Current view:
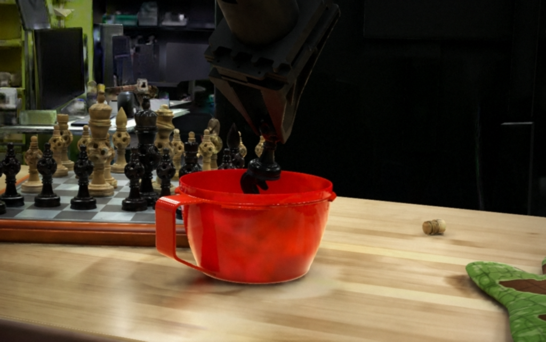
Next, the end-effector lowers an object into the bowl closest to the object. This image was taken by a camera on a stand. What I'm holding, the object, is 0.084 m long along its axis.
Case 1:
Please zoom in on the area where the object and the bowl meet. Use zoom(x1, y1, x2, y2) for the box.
zoom(60, 30, 360, 330)
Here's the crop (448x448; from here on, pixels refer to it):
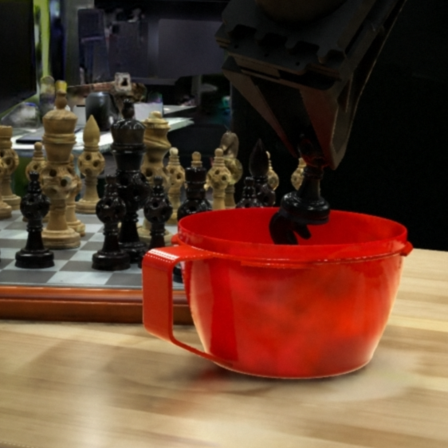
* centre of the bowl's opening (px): [292, 225]
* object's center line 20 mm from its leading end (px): [310, 184]
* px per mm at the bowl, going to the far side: 0.3
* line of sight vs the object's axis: 70.3°
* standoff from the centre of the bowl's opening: 6 mm
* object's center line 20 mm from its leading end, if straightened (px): [304, 182]
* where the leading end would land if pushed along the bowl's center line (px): [303, 225]
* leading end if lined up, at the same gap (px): [293, 215]

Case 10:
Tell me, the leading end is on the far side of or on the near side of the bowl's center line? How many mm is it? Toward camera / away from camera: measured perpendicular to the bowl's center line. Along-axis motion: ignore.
Unclear from this view: probably between 11 mm to the near side and 4 mm to the far side. I'd look again from closer, or from another side.

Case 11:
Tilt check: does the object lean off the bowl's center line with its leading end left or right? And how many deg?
9.3° left

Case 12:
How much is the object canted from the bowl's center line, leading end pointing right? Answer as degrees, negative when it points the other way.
-9.3

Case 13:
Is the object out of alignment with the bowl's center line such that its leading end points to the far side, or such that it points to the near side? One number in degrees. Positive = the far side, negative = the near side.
10.8

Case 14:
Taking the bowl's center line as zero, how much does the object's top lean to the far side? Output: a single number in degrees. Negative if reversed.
-10.8

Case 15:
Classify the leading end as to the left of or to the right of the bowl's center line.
right

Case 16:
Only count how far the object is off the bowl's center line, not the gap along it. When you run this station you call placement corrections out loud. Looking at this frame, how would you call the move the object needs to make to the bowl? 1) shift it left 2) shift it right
1
